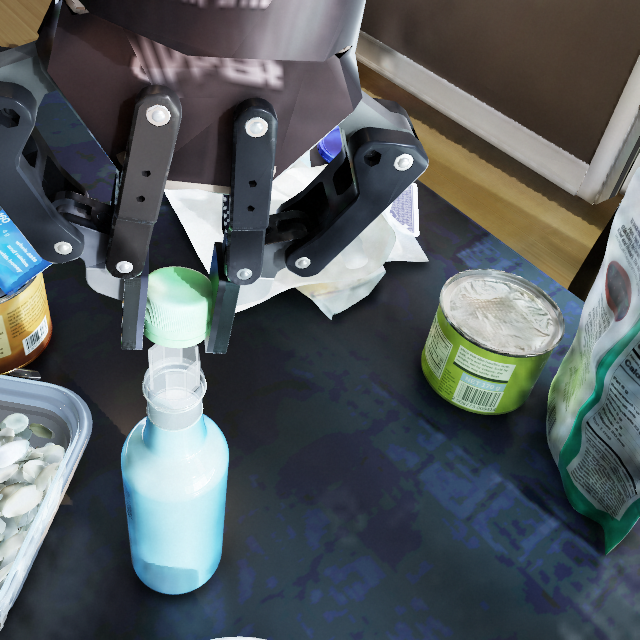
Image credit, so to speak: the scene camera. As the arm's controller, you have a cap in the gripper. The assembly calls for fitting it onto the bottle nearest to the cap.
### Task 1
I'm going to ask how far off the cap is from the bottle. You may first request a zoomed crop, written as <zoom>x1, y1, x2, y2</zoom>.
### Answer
<zoom>110, 270, 260, 420</zoom>
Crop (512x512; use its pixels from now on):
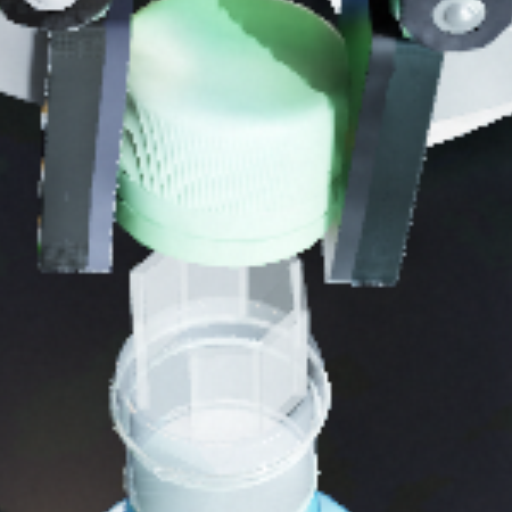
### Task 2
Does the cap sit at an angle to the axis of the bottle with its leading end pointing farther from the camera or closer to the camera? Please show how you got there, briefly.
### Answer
If it were straight, the cap would be seen about 45° from end-on
It's seen about 51° from end-on
Its upper end leans 51 - 45 = 6° farther from the camera, so its leading end points closer to the camera
=> closer
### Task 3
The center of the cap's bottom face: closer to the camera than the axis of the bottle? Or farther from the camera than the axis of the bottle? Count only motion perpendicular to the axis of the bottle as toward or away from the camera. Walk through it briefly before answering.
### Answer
Leading end at [221, 191], bottle at [218, 292]
Gap along the axis ≈ 18.1 mm
Pushed straight on, it lands at [223, 304]
Its miss has a component of 12.9 px closer to the camera
Scale that way ≈ 6.51 px/mm
Offset = 12.9 / 6.51 = 2.0 mm
=> closer
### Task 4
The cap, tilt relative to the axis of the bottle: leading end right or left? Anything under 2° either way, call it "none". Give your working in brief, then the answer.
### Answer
Leading end at [221, 191]
10 mm back along its center line: [229, 118]
If it were straight, that would be at [220, 124]
The difference has a component of 9.1 px right
At about 9.69 px/mm, that's 9.1 / 9.69 = 0.9 mm
Its upper end leans asin(0.9 / 10) = 5° that way, so its leading end points left
=> left
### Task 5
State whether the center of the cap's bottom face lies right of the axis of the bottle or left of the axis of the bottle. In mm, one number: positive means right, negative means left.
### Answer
0.5
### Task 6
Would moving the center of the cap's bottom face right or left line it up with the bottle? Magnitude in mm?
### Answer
left, 0.5 mm
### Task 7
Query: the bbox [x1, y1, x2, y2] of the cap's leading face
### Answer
[103, 120, 337, 268]
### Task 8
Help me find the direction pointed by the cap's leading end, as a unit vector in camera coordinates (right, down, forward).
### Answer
[-0.21, 0.78, 0.60]
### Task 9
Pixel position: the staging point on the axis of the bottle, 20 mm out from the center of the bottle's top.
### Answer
[216, 166]
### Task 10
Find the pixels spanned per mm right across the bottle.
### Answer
9.0
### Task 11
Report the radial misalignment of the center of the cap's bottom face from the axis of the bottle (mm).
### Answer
2.0 mm
